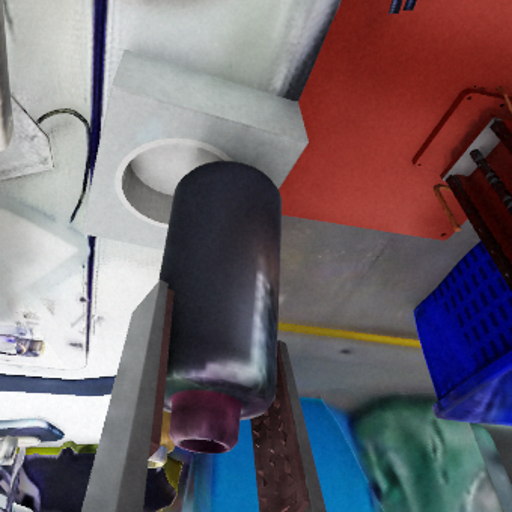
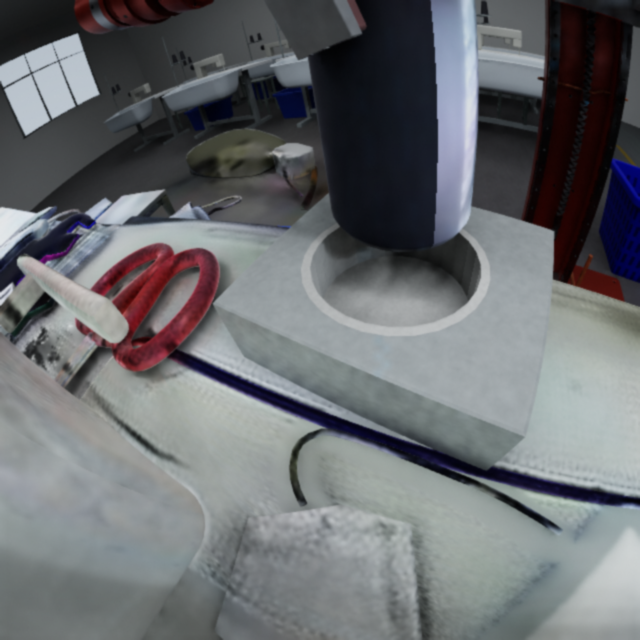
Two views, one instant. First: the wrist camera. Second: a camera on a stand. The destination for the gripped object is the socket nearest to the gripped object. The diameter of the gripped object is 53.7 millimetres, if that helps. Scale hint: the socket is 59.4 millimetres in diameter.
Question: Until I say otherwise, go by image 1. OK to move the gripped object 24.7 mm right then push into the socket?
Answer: Not yet. That move goes the wrong way. Swing the gripped object's tail end 5 deg right, pivoting on its leading end. Shift the gripped object 24.7 mm left. Then guide it straight in.
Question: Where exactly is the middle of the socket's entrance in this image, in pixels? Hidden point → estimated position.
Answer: x=179, y=188
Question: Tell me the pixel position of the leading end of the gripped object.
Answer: x=227, y=197
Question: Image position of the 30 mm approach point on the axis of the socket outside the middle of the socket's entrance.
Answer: x=175, y=234
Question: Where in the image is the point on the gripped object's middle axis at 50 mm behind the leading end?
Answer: x=219, y=284
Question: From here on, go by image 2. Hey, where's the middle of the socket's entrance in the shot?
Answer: x=395, y=258
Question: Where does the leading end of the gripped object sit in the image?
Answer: x=400, y=208
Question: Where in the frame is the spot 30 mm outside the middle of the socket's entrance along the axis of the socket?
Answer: x=393, y=179
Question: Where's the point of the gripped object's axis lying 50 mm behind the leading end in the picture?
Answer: x=394, y=83
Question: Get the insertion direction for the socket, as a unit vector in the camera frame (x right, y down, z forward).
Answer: [0.16, 0.64, 0.75]
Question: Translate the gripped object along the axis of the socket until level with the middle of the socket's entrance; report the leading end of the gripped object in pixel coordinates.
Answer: x=401, y=220
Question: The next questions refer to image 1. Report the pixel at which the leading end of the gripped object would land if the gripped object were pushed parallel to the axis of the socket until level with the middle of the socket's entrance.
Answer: x=227, y=190
